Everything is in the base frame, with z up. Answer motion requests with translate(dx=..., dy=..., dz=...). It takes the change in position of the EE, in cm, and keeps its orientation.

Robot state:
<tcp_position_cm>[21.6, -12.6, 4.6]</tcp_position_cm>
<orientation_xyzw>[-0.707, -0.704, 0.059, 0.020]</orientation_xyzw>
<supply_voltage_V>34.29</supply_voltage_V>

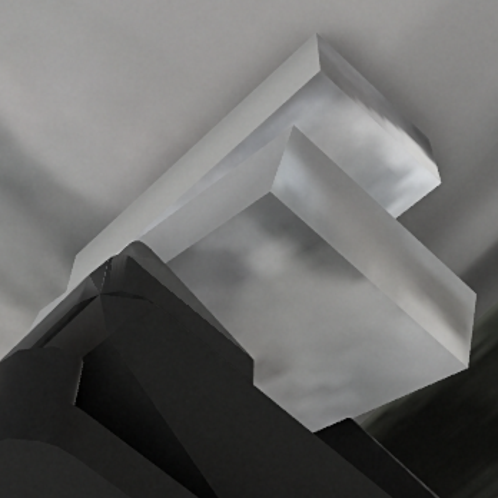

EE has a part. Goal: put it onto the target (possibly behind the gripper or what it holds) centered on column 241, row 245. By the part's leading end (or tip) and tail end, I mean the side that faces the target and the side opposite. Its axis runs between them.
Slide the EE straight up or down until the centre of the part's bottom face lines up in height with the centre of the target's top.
translate(dx=0.0, dy=0.0, dz=-2.3)

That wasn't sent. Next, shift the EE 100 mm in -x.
translate(dx=-10.0, dy=0.0, dz=0.0)

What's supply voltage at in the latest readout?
34.29 V
